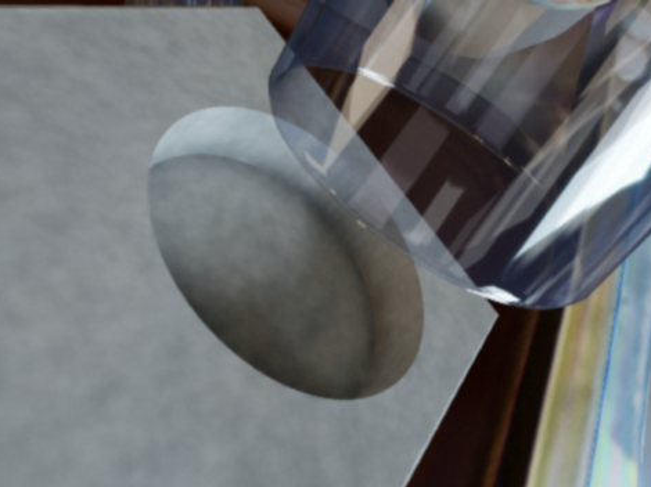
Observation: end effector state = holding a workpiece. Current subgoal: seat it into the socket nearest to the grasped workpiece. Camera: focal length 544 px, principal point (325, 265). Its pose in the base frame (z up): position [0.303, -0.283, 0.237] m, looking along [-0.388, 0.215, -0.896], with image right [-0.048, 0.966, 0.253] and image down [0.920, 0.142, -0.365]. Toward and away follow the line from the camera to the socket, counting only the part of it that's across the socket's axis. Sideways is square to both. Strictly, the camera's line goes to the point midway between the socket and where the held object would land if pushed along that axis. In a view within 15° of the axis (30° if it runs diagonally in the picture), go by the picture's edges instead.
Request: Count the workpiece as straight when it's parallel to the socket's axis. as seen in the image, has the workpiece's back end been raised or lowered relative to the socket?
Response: it's been raised.
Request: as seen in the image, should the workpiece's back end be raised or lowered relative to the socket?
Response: it should be lowered.
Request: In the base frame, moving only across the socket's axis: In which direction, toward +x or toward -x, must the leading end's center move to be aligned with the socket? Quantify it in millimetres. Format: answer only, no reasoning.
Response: 2.5 mm -x
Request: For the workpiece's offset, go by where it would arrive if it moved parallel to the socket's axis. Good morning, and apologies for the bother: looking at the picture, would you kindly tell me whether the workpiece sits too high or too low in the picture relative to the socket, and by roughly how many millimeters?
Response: Too low, by 6.7 mm
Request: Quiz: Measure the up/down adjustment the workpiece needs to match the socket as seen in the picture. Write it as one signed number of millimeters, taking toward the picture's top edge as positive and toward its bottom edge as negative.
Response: +6.7 mm
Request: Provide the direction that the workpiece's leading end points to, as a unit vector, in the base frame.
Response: [0.43, -0.23, -0.87]
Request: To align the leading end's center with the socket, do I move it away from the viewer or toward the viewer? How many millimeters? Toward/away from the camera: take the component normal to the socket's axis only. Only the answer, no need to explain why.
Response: 2.7 mm toward
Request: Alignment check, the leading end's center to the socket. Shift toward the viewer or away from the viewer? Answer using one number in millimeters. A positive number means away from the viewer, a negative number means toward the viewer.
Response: -2.7
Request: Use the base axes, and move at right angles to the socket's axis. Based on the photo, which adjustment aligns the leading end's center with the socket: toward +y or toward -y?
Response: -y
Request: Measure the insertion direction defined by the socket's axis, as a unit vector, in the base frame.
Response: [0.24, -0.40, -0.89]
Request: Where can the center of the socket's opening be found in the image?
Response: (306, 238)
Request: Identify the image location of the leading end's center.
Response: (434, 170)
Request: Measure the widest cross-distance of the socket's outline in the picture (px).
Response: 341
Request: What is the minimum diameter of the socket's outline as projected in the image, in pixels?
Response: 214
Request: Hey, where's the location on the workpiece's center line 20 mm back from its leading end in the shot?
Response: (494, 89)
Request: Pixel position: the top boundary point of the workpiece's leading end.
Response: (292, 65)
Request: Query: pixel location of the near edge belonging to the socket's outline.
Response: (201, 320)
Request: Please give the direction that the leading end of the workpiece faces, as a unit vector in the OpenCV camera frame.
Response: [-0.46, 0.68, 0.57]
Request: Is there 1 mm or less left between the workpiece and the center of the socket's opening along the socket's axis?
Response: no
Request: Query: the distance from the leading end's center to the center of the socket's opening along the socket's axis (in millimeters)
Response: 35.7
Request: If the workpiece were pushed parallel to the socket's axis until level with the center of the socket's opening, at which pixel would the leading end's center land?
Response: (329, 255)
